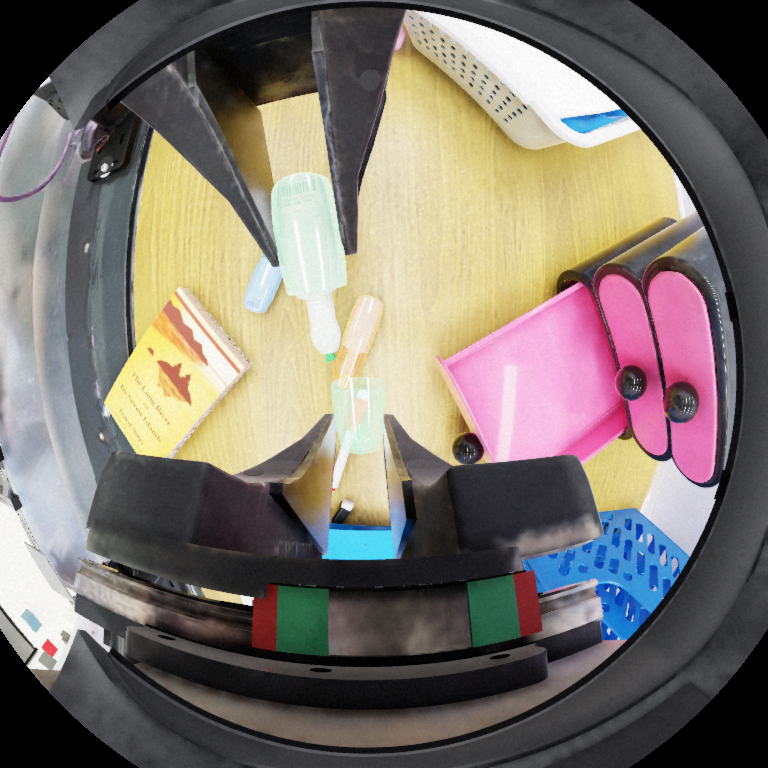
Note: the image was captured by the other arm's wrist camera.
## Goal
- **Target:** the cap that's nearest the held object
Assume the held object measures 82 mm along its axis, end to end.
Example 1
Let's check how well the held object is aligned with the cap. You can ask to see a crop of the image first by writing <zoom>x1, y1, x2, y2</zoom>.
<zoom>280, 250, 450, 420</zoom>
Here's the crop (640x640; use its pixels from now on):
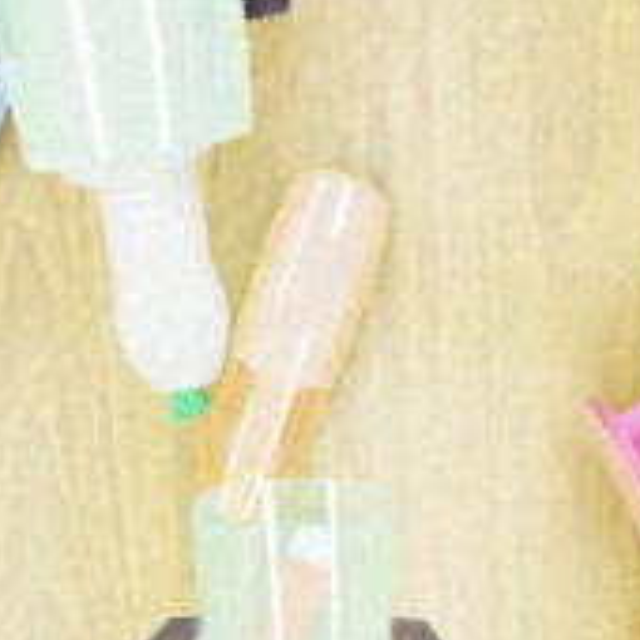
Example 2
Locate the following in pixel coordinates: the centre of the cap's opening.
[293, 501]
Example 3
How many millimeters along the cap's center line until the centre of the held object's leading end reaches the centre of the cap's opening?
11 mm
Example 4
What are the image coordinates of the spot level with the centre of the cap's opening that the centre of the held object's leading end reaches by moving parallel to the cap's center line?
[198, 503]
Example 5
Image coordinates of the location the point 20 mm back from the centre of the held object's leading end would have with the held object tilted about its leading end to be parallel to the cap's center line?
[181, 257]
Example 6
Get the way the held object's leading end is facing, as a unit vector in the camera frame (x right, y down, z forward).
[0.11, 0.87, 0.47]
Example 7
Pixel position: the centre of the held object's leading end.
[192, 421]
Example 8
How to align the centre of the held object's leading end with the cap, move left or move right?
Right
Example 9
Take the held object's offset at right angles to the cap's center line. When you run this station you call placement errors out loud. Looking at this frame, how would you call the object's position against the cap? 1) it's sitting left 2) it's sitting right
1
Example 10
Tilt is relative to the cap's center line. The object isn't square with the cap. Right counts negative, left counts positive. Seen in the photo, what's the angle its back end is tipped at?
7°
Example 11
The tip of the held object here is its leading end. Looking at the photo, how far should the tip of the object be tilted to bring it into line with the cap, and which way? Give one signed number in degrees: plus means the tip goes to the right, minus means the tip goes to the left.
-7°
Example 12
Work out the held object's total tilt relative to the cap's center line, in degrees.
7 degrees
